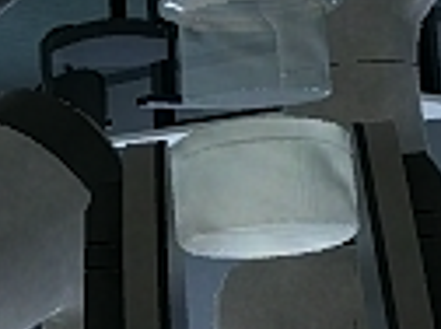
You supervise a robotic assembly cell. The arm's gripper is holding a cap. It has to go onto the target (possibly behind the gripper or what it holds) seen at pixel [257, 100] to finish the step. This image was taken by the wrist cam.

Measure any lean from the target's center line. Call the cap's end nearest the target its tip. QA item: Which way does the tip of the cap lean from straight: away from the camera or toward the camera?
The tip leans 14° away from the camera.
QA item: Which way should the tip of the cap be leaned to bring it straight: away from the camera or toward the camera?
The tip should be leaned 14° toward the camera.
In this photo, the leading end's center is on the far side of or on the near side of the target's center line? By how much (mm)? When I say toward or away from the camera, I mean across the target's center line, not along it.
Unclear from this view: probably between 13 mm to the near side and 8 mm to the far side. A closer look or another angle would help.
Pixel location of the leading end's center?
(260, 147)
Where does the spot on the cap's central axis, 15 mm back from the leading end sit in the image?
(267, 235)
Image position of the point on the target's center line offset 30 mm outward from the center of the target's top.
(271, 278)
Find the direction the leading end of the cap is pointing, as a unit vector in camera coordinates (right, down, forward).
[-0.10, -0.96, 0.27]
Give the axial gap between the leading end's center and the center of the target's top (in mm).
8 mm
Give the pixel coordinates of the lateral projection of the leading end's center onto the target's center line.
(260, 147)
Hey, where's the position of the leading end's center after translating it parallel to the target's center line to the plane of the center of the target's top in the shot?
(256, 100)
